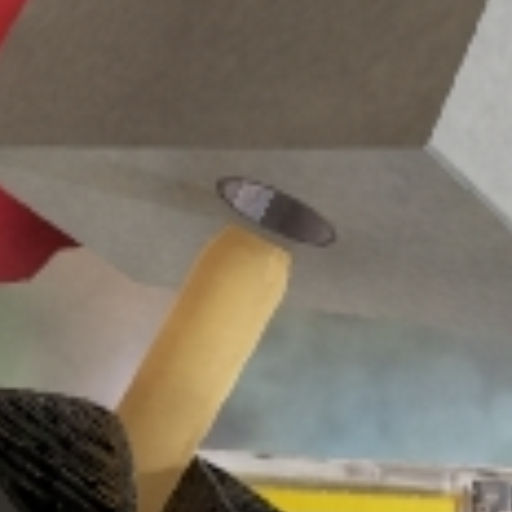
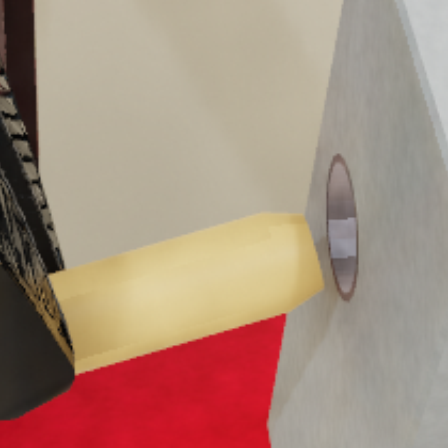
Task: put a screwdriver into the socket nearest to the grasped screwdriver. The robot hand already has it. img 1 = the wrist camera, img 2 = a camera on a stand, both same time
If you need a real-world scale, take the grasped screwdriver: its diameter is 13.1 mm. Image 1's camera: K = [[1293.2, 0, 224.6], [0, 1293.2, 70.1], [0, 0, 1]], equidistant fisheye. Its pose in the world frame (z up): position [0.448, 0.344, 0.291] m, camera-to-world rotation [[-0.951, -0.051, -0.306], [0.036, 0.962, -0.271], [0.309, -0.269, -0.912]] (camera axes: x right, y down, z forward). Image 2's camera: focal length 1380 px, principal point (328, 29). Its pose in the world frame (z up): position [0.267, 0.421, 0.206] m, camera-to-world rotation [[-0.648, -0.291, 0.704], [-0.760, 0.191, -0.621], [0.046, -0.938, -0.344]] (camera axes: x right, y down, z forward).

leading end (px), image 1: (260, 239)
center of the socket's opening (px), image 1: (276, 212)
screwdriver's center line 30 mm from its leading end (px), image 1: (160, 422)
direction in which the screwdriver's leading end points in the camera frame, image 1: [0.48, -0.87, 0.15]
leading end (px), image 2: (312, 250)
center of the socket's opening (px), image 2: (341, 227)
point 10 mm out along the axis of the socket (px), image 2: (265, 232)
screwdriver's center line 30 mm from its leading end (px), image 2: (85, 317)
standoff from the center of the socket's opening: 3.8 mm
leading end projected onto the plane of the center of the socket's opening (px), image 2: (341, 249)
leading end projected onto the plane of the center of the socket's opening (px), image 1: (271, 217)
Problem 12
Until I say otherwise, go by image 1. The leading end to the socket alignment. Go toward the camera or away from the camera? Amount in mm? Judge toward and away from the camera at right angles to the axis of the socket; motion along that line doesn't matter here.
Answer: toward, 3.0 mm
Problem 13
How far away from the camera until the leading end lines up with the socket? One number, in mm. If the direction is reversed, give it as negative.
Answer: -3.0
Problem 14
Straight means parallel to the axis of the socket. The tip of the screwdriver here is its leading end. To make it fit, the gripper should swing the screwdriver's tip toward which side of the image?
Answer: Left
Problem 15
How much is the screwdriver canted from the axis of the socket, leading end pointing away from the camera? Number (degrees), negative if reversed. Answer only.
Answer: -14
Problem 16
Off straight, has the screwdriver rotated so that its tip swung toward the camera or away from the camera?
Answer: Toward the camera
